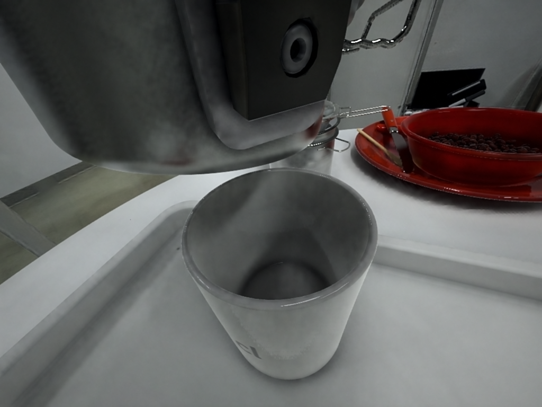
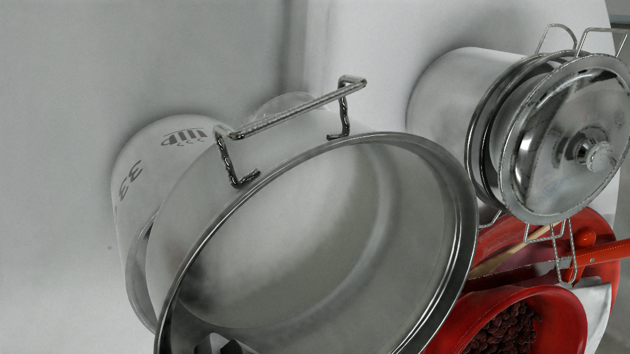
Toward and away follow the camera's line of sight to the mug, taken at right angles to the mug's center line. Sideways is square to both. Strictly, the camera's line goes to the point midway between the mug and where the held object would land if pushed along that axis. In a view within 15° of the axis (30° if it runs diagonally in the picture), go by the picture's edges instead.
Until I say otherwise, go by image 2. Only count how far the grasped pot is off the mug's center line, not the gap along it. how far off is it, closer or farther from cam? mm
closer, 22 mm
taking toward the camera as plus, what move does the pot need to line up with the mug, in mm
-22 mm
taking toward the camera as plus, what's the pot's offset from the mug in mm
+22 mm
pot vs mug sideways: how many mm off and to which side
21 mm, right
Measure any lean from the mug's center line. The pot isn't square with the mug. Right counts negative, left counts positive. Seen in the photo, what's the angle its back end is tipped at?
-3°
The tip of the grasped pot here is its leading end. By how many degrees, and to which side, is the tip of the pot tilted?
3° to the left
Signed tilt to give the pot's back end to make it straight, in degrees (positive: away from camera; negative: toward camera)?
-9°
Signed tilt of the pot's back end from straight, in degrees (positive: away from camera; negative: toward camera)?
+9°
